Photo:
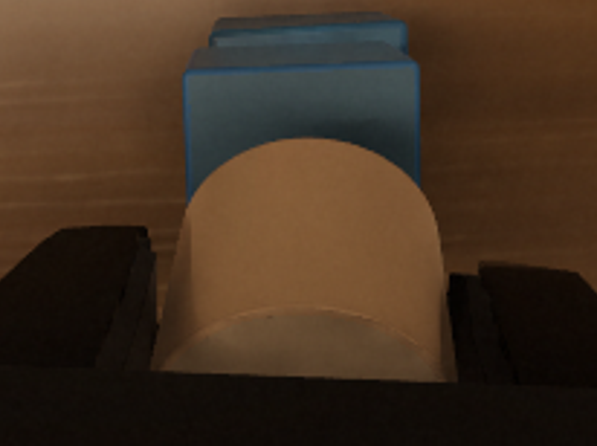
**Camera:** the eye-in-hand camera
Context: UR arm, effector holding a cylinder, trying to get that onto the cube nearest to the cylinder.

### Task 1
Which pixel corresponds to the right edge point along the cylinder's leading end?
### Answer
(438, 251)

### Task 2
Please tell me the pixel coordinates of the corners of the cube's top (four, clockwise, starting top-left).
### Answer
(178, 68), (421, 59), (424, 285), (189, 298)

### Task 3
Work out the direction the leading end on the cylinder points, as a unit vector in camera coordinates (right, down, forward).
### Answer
[0.01, -0.48, 0.88]

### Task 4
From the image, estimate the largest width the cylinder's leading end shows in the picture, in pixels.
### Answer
258

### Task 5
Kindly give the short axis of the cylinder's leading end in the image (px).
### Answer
210

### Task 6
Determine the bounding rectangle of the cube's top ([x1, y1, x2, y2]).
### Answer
[178, 59, 424, 298]

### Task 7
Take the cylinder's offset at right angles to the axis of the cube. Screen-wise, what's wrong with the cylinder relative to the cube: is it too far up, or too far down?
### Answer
It's too far down on the screen.

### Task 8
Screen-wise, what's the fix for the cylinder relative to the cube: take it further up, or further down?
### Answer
Take it further up on the screen.

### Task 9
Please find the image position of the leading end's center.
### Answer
(309, 247)

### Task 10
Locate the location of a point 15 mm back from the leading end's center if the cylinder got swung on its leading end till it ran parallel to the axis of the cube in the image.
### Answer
(319, 289)

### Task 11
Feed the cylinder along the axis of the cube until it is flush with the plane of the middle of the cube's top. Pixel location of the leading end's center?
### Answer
(304, 227)

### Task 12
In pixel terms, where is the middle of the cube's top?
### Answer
(304, 179)

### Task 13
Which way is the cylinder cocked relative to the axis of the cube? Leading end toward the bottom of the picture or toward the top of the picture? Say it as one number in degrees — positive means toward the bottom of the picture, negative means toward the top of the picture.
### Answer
-19.5

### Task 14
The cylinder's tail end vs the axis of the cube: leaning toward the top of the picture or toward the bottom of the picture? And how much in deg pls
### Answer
19.5° down

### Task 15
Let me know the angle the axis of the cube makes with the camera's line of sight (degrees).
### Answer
12.9
